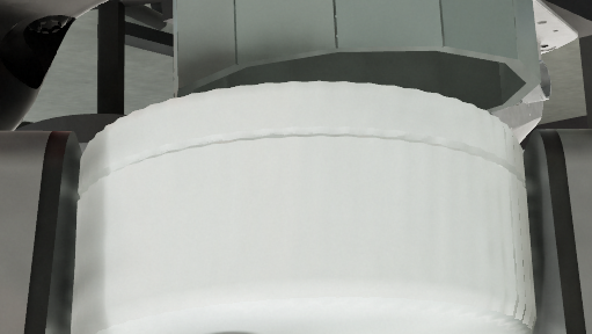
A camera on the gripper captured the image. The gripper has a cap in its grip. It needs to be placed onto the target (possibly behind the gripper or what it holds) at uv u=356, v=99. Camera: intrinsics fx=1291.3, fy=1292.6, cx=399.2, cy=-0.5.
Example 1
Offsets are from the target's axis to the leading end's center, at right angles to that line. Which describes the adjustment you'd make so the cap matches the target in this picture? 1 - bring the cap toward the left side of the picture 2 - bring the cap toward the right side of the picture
2
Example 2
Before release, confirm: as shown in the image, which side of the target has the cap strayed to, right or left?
Left
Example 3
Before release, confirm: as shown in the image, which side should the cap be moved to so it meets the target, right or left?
Right
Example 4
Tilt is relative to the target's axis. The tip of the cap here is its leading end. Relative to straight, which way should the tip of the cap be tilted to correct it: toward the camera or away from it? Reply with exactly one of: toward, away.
toward
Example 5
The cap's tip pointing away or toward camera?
away
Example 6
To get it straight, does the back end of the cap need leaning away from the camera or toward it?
Away from the camera
